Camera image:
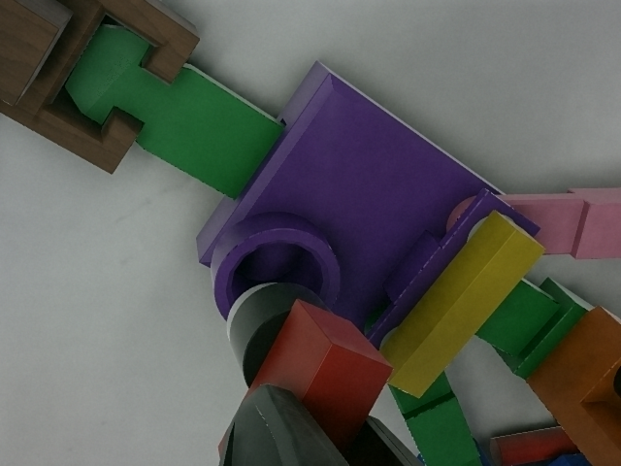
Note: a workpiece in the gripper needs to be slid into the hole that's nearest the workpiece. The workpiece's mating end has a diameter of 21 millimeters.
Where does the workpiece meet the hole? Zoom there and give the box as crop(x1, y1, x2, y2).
crop(130, 106, 490, 466)
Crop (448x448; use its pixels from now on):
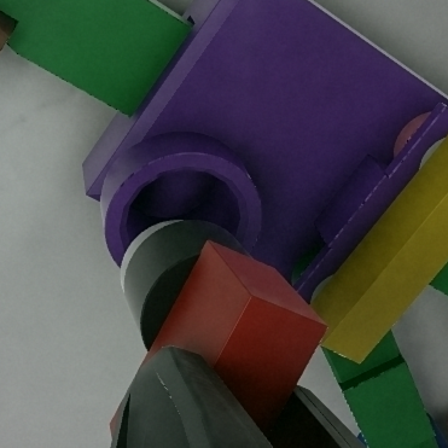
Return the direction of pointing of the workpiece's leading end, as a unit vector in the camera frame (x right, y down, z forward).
[-0.29, -0.25, 0.92]
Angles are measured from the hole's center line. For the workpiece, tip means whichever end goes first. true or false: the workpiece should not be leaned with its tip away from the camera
true
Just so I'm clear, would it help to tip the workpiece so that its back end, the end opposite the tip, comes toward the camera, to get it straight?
No
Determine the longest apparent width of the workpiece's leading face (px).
103 px
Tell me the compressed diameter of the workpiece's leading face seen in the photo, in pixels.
91 px
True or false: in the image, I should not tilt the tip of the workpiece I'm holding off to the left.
True
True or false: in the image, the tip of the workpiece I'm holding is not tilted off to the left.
False
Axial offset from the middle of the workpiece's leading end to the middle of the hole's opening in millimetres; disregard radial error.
12.1 mm
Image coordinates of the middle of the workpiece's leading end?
(170, 266)
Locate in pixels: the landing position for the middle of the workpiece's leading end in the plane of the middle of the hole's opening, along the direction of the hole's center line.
(162, 235)
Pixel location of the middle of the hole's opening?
(185, 225)
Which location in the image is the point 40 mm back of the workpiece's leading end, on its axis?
(231, 364)
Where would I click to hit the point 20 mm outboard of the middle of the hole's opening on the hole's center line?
(202, 278)
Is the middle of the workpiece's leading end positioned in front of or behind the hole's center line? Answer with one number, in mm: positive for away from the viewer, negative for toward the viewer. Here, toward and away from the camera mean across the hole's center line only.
0.7
